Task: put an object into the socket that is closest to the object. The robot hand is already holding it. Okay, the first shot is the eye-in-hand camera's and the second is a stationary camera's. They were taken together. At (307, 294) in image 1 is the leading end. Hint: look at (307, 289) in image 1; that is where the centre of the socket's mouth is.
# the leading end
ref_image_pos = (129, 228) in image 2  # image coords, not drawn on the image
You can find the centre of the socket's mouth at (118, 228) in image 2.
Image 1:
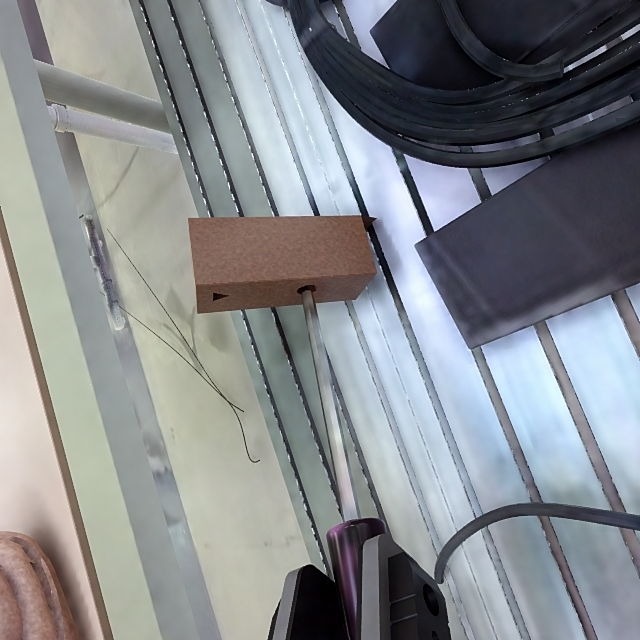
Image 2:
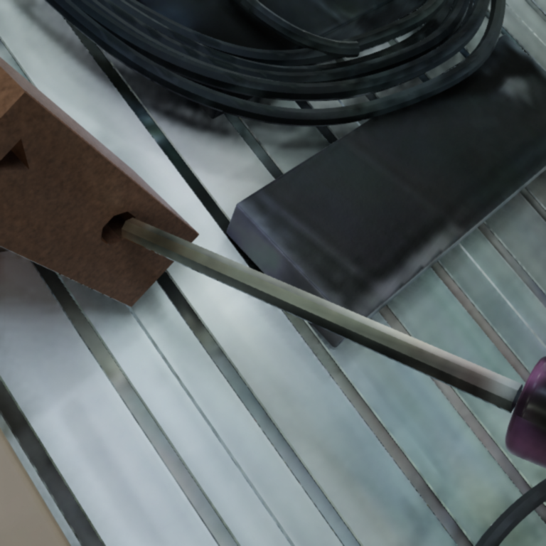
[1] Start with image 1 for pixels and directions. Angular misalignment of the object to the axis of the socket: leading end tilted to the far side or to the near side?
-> Far side
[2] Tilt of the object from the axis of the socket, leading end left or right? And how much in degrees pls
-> 0.5 deg right
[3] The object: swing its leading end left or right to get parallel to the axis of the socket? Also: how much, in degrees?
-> 0.5 deg left
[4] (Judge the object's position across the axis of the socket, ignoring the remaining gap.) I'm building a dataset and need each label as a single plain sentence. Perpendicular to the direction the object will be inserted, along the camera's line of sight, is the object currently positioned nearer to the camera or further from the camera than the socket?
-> It is positioned nearer to the camera.
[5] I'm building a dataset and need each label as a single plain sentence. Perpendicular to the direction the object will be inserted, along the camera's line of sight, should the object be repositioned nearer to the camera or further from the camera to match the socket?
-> It should be repositioned further from the camera.
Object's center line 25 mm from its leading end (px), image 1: (315, 336)
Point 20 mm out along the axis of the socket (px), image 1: (315, 327)
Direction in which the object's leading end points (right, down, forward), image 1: [-0.17, -0.77, 0.62]
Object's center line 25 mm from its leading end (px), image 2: (205, 262)
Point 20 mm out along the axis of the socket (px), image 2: (165, 277)
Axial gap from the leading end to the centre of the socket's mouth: 3.5 mm
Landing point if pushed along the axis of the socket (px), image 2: (121, 220)
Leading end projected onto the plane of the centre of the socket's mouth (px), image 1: (305, 287)
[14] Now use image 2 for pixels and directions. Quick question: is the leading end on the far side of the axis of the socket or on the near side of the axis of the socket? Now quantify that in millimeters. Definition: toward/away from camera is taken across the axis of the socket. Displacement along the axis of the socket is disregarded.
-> 1.5 mm to the near side
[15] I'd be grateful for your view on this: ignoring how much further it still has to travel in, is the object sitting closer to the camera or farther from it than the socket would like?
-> closer
